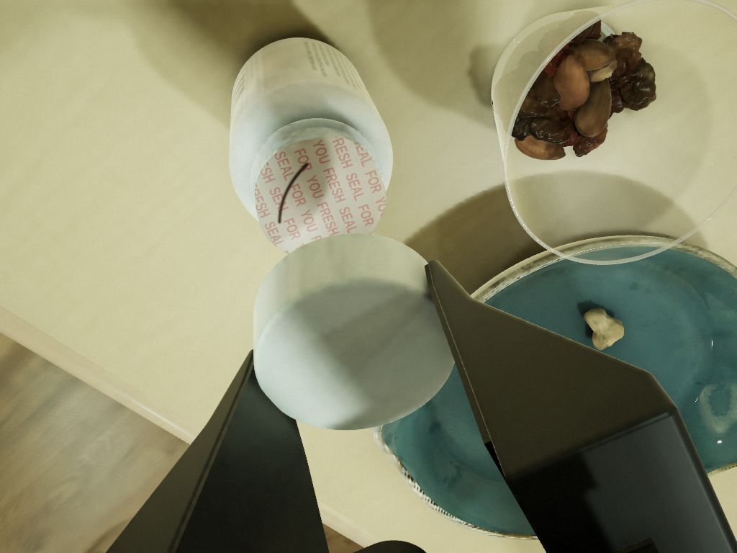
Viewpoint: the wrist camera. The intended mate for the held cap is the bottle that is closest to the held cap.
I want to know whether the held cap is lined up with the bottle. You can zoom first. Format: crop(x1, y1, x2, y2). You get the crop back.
crop(180, 80, 590, 490)
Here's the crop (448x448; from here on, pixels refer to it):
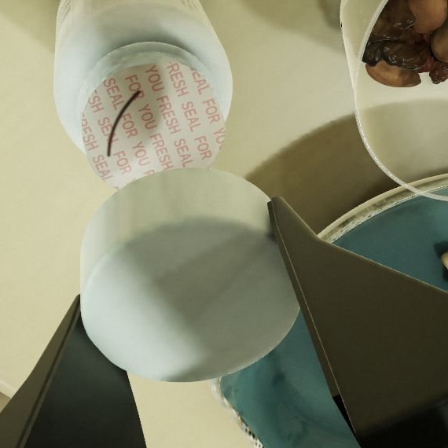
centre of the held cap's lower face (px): (185, 253)
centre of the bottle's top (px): (155, 133)
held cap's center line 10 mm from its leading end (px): (190, 284)
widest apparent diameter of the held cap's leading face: 206 px
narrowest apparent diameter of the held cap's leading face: 160 px
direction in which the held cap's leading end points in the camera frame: [-0.12, -0.58, 0.80]
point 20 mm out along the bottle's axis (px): (164, 170)
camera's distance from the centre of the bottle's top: 19.1 cm
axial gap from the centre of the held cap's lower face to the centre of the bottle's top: 40 mm
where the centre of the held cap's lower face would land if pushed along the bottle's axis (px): (164, 166)
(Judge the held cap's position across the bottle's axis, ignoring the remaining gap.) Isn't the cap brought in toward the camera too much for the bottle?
No
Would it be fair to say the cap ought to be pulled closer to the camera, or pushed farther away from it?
pulled
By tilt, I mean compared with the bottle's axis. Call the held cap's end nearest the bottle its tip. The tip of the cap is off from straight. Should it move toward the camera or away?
away
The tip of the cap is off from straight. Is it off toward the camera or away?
toward
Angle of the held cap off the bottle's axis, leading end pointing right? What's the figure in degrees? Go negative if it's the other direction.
2
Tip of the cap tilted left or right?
Right
